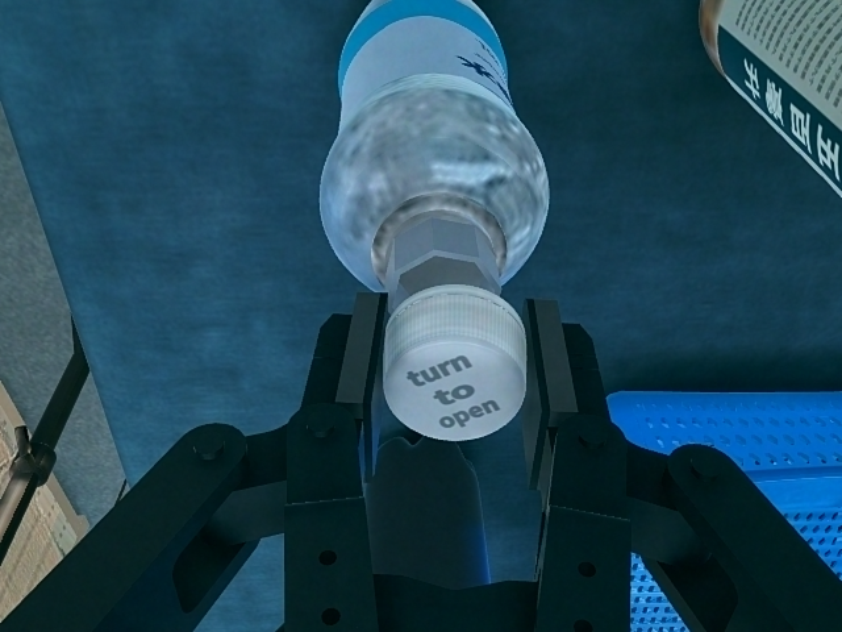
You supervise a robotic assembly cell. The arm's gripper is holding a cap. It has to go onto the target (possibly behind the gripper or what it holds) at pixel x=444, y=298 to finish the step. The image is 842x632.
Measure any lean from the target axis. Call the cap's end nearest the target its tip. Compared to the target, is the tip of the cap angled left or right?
Right.

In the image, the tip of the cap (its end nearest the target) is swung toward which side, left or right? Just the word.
right

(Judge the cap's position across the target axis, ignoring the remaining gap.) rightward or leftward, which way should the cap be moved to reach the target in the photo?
leftward

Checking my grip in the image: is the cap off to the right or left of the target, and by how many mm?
Right, 1.4 mm

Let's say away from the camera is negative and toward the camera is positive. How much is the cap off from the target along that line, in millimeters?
-8.5 mm

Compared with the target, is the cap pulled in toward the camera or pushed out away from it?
Pushed out
